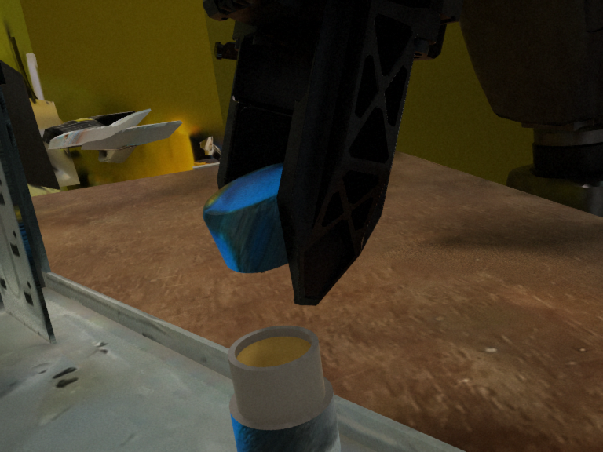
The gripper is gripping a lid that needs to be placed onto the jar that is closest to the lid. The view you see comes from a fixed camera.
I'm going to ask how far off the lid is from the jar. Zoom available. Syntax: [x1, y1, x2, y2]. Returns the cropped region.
[160, 150, 440, 430]
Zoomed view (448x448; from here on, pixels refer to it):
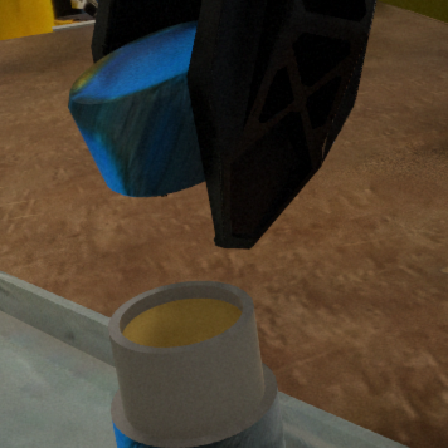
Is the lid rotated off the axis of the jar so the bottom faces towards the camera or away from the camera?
Away
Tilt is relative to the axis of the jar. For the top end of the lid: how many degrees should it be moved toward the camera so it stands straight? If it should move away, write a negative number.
-7.6°
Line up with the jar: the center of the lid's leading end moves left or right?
Left
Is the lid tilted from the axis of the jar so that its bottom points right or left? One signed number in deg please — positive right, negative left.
14.6
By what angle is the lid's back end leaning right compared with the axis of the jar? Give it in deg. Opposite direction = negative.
-14.6
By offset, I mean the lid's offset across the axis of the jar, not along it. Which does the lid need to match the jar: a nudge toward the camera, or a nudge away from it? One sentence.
It needs a nudge toward the camera.
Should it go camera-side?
Yes.
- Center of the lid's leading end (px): (189, 147)
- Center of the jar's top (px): (181, 314)
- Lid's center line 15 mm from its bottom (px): (157, 77)
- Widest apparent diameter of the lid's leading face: 180 px
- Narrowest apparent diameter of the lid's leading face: 72 px
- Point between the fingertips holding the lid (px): (184, 219)
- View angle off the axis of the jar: 62.7°
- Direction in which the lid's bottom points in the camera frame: [0.36, 0.85, 0.39]
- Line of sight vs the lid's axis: 66.4°
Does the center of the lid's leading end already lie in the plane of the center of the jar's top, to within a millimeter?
No
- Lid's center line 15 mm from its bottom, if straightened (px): (177, 68)
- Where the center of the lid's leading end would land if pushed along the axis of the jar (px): (210, 288)
